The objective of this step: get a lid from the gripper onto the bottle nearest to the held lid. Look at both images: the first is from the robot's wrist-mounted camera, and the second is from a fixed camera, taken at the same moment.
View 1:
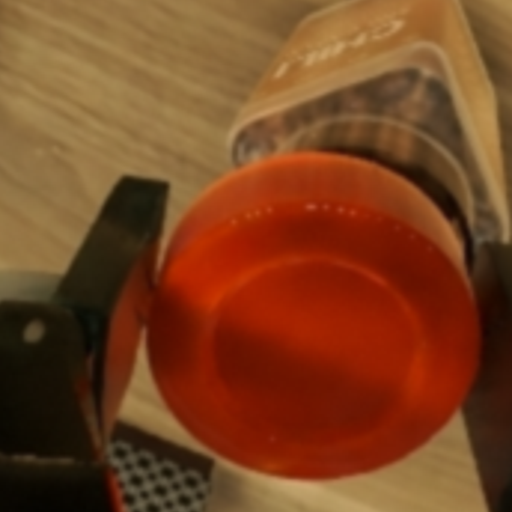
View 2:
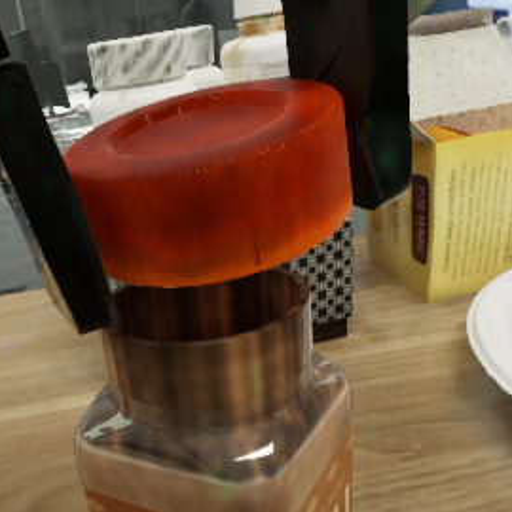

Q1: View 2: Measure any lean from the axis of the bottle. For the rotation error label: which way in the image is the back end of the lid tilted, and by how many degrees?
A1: Left, 5°
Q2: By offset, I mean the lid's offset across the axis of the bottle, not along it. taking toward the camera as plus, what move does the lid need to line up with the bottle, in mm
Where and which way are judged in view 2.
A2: +2.7 mm
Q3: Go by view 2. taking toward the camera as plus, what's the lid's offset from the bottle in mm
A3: -2.7 mm
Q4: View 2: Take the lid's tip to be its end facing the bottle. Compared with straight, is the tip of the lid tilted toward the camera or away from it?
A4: The tip is tilted 7° away from the camera.
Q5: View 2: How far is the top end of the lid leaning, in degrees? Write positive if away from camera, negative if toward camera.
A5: -7°
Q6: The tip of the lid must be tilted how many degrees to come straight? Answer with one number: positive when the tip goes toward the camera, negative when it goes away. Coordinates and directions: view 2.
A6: +7°
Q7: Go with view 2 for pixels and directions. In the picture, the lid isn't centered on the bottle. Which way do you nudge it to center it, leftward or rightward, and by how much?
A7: Leftward, 3.9 mm
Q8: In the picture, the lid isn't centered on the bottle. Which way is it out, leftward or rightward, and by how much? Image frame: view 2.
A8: Rightward, 3.9 mm
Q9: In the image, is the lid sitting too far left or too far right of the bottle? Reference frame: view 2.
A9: Right
